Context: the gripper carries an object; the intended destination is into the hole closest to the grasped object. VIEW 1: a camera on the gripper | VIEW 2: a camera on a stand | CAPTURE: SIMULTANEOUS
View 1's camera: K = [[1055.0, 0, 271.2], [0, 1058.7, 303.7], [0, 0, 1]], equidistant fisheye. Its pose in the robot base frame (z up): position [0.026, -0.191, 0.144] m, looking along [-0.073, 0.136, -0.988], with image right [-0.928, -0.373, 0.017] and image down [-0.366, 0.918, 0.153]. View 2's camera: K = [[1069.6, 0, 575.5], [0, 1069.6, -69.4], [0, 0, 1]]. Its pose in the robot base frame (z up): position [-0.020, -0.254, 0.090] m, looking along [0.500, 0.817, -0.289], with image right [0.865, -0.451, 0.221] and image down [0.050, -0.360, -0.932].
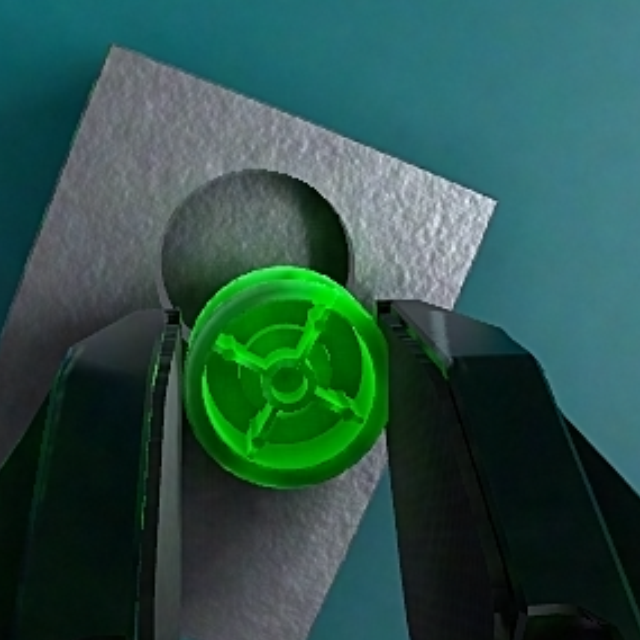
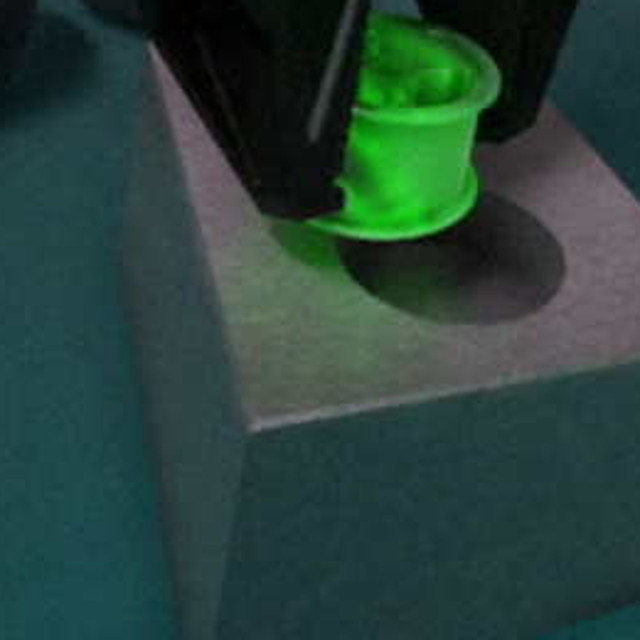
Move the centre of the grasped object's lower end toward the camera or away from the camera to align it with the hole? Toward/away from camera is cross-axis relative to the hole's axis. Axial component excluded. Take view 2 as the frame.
Toward
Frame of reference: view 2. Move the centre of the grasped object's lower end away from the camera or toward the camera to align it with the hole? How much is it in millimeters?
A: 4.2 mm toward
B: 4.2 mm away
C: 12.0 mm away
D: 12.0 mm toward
A
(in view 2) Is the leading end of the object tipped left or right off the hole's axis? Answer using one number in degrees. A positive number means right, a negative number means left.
0.2
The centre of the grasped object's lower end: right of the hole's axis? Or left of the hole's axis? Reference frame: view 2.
Left
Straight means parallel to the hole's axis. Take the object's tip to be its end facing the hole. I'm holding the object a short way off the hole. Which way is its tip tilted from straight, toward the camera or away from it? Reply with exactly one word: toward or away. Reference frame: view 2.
away
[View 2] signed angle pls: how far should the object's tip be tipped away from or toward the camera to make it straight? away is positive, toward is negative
-1.7°
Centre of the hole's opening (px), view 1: [255, 270]
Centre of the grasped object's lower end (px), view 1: [282, 361]
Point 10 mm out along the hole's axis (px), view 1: [255, 282]
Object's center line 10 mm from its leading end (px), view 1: [288, 381]
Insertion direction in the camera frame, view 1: [-0.02, -0.15, 0.99]
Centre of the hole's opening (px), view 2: [452, 246]
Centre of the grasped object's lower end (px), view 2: [371, 175]
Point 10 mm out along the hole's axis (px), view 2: [473, 152]
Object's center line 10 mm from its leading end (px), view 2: [388, 82]
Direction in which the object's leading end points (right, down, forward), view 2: [-0.22, 0.92, 0.32]
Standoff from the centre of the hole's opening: 3.4 mm
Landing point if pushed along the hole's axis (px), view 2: [365, 205]
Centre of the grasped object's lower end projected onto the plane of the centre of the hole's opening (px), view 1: [281, 355]
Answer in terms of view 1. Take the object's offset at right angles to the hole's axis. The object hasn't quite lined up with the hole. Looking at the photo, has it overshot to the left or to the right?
It has overshot to the right.
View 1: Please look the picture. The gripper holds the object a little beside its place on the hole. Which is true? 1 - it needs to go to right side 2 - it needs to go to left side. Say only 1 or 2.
2
